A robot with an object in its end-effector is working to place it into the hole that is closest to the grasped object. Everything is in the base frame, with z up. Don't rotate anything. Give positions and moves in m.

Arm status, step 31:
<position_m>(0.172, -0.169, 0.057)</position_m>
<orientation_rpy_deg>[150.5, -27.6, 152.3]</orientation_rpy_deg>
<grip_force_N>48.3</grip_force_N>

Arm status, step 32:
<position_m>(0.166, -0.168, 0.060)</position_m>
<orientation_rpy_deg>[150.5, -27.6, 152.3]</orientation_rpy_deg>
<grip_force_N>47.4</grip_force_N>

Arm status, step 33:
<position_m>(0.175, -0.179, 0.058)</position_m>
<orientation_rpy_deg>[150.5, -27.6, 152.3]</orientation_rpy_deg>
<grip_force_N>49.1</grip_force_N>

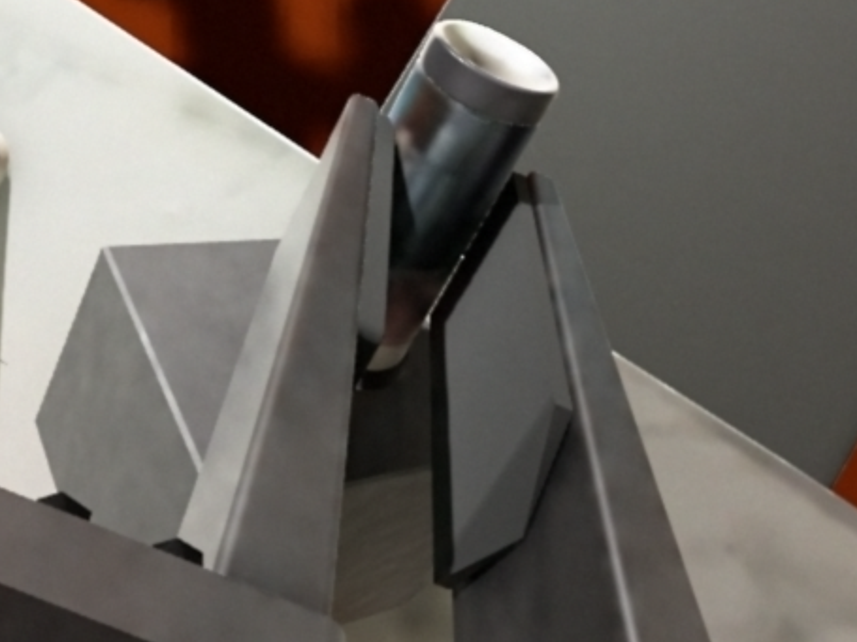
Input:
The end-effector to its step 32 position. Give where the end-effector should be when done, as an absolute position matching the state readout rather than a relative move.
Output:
(0.166, -0.168, 0.060)

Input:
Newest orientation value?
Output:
[150.5, -27.6, 152.3]
